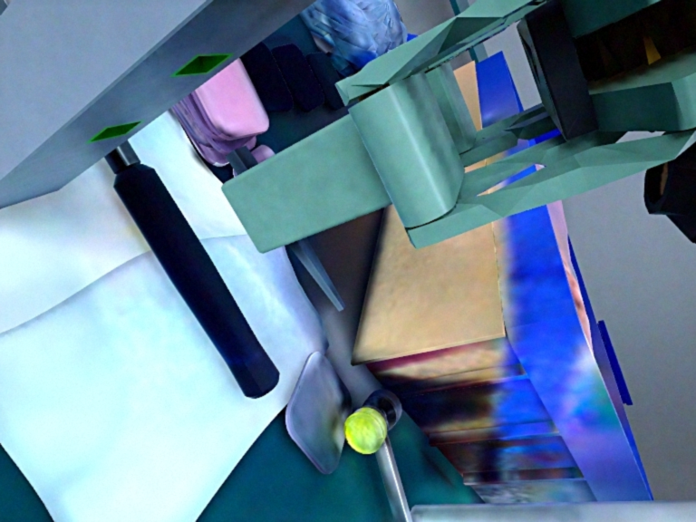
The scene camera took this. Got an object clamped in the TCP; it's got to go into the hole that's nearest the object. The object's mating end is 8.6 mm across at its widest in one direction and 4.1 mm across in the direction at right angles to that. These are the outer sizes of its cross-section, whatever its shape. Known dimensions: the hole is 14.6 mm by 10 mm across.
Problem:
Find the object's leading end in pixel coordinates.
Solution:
(235, 150)
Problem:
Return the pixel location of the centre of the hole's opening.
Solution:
(202, 64)
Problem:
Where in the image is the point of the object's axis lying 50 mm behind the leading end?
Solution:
(324, 281)
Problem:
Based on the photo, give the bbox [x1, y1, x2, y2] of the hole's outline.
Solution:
[174, 55, 229, 75]
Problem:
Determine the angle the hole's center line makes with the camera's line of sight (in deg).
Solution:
75 degrees
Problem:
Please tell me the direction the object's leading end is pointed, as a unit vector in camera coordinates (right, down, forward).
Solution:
[-0.53, -0.81, -0.23]
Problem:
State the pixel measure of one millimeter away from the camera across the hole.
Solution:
1.0
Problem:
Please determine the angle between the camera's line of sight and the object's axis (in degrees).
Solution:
83 degrees
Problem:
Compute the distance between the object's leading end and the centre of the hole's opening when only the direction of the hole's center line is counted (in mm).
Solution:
24.5 mm
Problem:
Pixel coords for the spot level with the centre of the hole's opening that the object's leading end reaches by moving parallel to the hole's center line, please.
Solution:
(192, 73)
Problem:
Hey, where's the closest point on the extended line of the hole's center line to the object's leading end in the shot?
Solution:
(246, 144)
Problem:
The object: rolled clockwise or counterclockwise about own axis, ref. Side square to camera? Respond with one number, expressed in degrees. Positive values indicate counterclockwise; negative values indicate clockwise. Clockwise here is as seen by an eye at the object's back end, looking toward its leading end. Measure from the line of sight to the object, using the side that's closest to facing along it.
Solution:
+28
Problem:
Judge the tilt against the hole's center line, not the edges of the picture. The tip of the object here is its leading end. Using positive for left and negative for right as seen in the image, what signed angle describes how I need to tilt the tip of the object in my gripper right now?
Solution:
-5°
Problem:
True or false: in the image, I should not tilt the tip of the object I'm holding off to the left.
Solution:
True
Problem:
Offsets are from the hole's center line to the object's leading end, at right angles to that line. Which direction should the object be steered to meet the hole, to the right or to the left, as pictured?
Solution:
It should be steered to the right.
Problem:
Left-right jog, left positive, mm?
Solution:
-3.9 mm
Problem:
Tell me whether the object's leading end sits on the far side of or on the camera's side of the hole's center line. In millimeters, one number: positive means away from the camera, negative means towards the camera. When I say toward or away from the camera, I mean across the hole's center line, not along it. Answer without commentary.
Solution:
+2.9
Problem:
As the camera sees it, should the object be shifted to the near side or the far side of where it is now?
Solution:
the near side
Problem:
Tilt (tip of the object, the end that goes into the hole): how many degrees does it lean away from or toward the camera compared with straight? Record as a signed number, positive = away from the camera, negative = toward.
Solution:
2°
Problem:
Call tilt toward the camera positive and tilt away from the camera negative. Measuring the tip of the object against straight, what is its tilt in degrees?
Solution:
-2°
